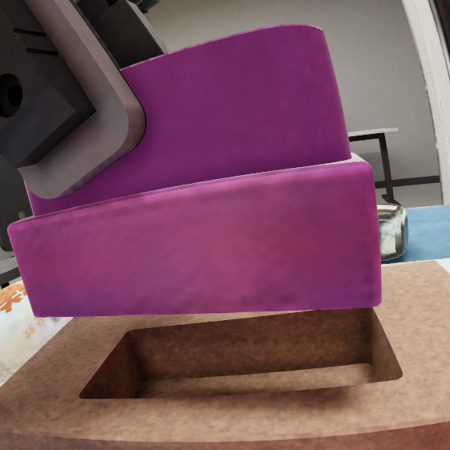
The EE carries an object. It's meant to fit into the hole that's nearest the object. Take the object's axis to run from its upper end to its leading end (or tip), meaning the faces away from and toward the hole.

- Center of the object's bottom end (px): [204, 280]
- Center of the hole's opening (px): [237, 350]
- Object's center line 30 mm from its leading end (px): [170, 122]
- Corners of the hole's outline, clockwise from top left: [127, 329], [370, 303], [405, 378], [75, 398]
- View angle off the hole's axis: 61 degrees
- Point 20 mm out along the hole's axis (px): [221, 260]
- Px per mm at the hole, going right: 4.7
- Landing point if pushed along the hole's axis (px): [220, 359]
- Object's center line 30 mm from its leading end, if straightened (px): [166, 123]

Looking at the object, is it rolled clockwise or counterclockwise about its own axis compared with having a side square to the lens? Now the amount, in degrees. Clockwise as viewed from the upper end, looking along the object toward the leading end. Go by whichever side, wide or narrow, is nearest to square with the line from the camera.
Clockwise, 22 degrees

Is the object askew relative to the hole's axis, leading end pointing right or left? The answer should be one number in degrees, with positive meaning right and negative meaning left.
-1

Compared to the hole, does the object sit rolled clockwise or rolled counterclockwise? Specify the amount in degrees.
Clockwise, 8 degrees

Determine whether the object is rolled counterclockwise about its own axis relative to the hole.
No

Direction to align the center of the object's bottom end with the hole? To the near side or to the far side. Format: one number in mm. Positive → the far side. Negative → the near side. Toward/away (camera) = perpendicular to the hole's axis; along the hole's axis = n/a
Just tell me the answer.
3

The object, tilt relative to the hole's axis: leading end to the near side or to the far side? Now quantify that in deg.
Near side, 1 degree

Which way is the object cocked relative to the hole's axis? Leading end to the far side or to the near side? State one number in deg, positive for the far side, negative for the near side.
-1
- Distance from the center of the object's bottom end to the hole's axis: 5 mm
